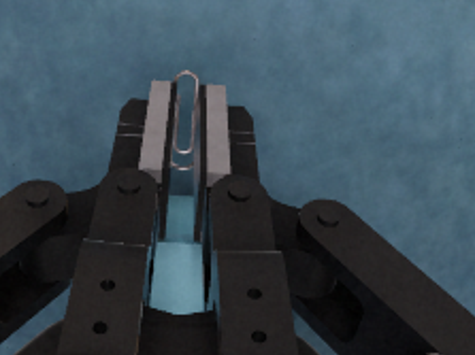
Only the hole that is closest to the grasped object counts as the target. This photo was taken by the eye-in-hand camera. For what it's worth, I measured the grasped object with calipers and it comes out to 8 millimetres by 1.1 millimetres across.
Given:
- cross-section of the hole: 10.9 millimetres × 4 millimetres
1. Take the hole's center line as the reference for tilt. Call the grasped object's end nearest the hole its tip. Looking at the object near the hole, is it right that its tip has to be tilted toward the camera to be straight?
Yes
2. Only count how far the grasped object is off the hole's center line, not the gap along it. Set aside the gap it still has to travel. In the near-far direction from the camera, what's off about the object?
It's too far from the camera.
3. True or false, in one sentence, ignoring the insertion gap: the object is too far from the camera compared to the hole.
True, it is too far from the camera.
